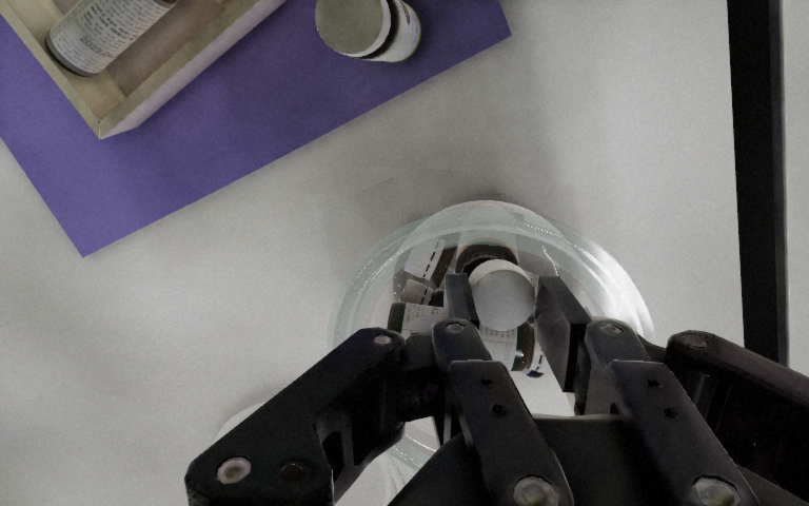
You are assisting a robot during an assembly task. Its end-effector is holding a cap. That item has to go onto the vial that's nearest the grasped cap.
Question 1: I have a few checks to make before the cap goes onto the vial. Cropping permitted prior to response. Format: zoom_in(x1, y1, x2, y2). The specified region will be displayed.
zoom_in(430, 220, 560, 350)
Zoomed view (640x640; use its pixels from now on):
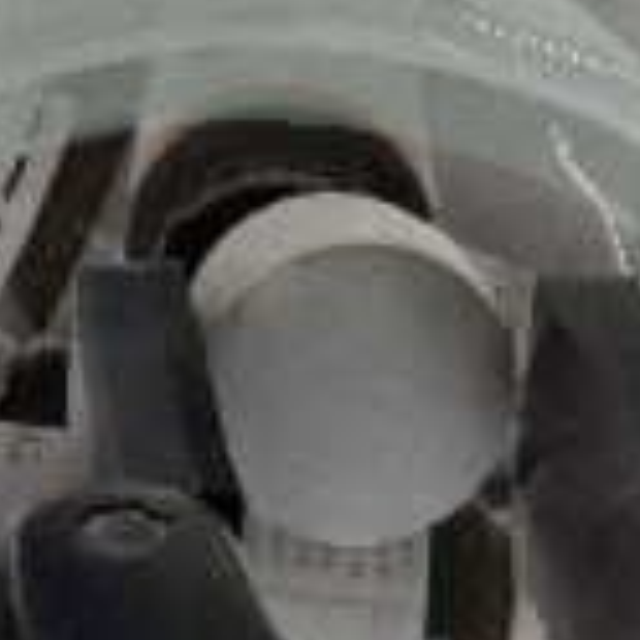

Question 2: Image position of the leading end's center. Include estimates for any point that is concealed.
(325, 333)

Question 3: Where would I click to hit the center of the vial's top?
(278, 301)

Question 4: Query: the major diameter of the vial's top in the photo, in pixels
254

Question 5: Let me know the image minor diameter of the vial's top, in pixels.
229

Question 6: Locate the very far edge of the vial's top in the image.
(278, 417)

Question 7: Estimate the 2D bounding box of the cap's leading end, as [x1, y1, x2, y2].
[181, 192, 471, 471]

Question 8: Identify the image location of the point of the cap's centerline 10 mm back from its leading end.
(349, 379)

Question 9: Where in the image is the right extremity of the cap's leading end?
(473, 328)

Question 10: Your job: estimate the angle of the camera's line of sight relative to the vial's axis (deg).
23.3

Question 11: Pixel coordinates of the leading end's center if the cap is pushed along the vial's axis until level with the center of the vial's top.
(325, 308)

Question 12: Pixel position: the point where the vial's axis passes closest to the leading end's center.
(277, 326)

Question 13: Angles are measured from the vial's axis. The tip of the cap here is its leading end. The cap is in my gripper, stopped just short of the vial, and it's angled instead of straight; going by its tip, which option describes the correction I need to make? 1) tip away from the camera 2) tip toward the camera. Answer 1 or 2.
2

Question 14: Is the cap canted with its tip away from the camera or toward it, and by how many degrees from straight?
Tip away from the camera, 6.2°

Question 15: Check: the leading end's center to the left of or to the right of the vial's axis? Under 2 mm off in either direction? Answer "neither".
Right

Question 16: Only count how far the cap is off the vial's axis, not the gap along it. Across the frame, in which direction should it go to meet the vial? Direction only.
left
